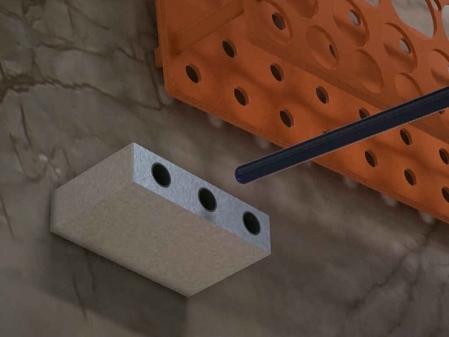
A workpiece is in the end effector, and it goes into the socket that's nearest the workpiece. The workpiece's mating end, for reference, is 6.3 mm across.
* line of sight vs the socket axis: 54 degrees
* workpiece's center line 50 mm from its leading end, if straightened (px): (353, 111)

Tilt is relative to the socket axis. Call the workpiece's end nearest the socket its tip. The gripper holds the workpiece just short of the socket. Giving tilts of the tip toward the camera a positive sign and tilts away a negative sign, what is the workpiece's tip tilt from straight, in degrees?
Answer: +7°

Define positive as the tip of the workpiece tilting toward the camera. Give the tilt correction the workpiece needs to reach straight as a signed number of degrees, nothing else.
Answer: -7

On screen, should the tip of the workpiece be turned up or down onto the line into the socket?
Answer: down

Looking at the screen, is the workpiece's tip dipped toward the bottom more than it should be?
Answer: No
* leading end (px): (235, 177)
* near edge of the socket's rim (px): (201, 203)
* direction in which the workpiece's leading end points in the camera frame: [-0.83, 0.32, 0.47]
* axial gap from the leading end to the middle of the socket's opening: 13.1 mm
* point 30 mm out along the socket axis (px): (274, 161)
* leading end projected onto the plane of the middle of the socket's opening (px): (207, 193)
